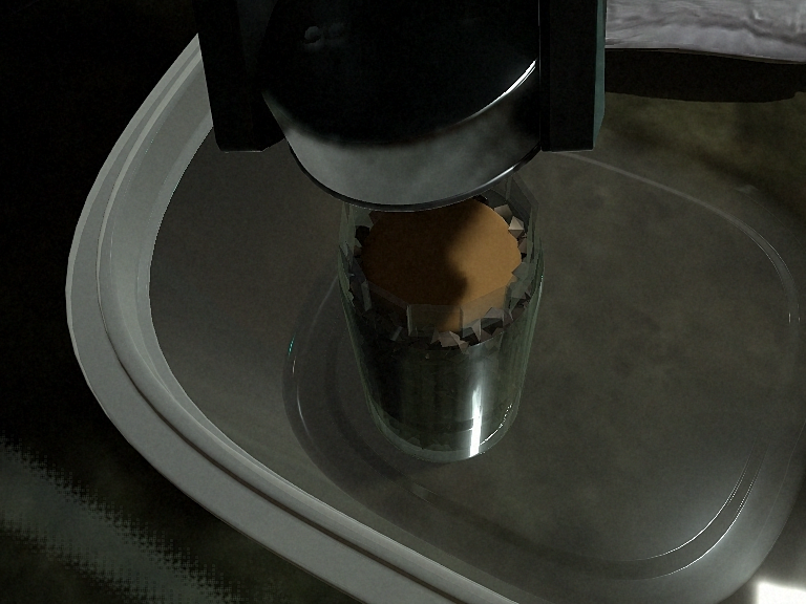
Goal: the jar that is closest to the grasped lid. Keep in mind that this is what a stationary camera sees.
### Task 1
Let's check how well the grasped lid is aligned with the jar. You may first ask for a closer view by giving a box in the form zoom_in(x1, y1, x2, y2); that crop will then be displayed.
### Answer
zoom_in(120, 0, 620, 500)
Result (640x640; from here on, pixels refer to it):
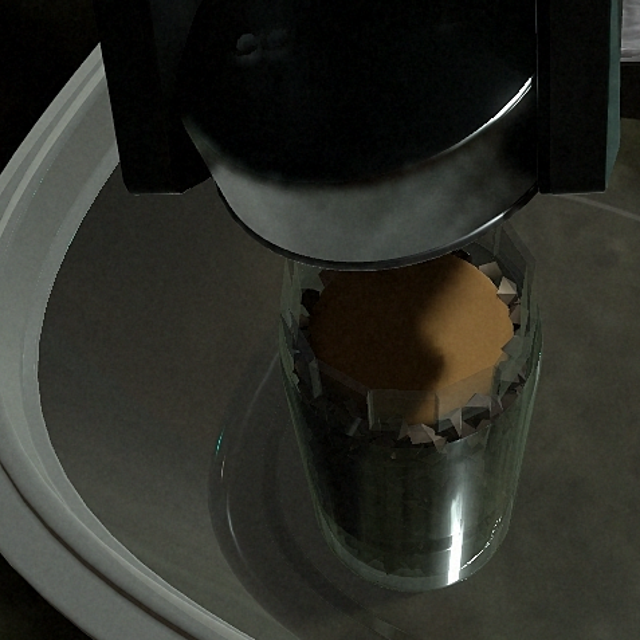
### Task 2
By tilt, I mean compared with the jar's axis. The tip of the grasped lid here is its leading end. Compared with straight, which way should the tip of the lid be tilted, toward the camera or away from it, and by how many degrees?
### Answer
Away from the camera, 2°
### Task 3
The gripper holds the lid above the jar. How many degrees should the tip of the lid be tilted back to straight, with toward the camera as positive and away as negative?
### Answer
-2°
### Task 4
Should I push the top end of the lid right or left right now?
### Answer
Right
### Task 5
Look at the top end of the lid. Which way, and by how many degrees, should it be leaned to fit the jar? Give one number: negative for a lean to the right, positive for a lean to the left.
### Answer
-11°
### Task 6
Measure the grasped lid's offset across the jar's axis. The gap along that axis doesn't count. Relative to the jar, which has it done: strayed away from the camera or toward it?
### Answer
away
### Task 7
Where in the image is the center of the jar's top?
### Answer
[408, 285]
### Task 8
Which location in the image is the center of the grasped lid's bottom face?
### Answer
[390, 118]
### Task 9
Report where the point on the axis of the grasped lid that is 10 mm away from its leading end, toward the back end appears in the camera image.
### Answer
[370, 56]
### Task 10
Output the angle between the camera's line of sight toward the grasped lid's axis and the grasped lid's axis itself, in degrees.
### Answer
44 degrees
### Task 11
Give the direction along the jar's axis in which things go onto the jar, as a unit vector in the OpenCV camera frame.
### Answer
[0.05, 0.46, 0.88]
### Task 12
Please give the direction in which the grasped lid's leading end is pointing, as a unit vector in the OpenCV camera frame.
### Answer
[0.24, 0.48, 0.85]
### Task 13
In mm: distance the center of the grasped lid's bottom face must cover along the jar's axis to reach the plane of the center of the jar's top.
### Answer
33.2 mm
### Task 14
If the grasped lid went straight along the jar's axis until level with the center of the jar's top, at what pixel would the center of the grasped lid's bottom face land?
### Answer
[397, 273]
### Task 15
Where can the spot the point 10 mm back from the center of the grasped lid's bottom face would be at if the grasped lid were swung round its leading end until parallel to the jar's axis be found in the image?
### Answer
[388, 56]
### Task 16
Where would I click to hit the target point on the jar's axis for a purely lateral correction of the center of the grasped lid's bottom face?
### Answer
[404, 132]
